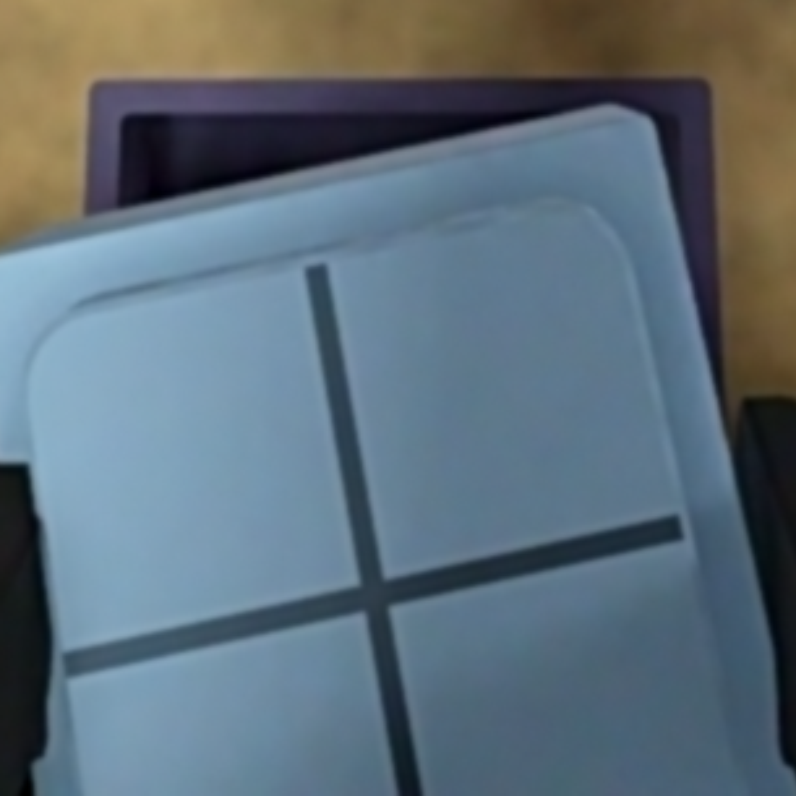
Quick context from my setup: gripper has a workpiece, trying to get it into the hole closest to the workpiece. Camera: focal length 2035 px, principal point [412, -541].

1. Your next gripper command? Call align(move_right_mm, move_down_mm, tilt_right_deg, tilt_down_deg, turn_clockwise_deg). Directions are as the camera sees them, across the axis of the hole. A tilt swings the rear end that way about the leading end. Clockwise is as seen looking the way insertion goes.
align(0.2, -0.1, 0, 0, 11)

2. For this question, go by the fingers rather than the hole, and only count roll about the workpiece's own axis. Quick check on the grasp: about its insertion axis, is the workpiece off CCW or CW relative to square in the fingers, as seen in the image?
CCW

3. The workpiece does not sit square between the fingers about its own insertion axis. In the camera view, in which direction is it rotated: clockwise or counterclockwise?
Counterclockwise
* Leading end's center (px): [390, 476]
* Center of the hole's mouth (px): [400, 415]
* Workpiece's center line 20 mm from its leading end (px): [377, 571]
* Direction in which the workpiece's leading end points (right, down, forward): [0.02, 0.28, 0.96]
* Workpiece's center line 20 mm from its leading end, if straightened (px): [380, 571]
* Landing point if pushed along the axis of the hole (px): [396, 417]
